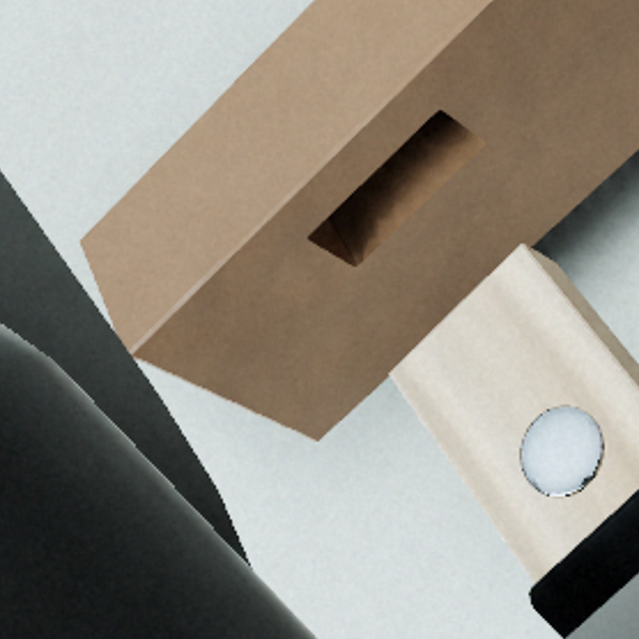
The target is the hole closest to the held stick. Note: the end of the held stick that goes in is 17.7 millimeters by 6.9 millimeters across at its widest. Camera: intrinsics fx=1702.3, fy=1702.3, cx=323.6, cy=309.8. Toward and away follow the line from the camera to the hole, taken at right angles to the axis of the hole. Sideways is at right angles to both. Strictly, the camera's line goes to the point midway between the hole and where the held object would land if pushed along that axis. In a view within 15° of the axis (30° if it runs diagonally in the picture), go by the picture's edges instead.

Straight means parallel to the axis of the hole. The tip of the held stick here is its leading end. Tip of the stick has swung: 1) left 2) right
1
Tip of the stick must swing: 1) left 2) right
2
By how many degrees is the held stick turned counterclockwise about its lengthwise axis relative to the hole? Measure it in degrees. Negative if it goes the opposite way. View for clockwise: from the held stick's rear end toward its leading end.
-1
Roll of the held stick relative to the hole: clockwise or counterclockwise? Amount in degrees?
Clockwise, 1 degree
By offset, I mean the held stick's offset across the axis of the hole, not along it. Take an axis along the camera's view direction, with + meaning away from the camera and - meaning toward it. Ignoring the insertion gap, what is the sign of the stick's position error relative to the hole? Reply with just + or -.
-
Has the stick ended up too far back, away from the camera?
No
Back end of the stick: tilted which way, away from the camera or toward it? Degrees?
Away from the camera, 7°
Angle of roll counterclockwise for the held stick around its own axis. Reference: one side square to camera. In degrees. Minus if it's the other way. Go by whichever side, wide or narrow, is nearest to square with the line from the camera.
14
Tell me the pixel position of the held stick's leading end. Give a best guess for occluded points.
(471, 317)
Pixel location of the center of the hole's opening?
(396, 190)
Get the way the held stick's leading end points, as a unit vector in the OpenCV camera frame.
[-0.47, -0.68, 0.56]
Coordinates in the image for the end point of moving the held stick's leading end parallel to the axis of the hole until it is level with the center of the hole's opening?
(388, 180)
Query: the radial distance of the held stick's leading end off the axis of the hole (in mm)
2 mm
